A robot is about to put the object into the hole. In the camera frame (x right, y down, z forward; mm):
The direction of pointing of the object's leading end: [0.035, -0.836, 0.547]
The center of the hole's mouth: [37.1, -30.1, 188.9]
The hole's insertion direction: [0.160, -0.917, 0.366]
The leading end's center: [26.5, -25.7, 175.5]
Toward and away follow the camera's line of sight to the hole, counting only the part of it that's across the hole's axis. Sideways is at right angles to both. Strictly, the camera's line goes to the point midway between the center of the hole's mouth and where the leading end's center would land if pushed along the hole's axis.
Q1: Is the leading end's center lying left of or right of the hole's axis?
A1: left
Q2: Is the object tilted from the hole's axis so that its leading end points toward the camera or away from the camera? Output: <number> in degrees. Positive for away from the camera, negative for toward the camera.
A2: 11
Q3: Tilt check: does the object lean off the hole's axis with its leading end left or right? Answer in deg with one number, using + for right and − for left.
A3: -8
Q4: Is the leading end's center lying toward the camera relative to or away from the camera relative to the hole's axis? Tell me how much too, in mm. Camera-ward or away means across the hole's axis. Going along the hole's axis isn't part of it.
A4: toward, 12 mm
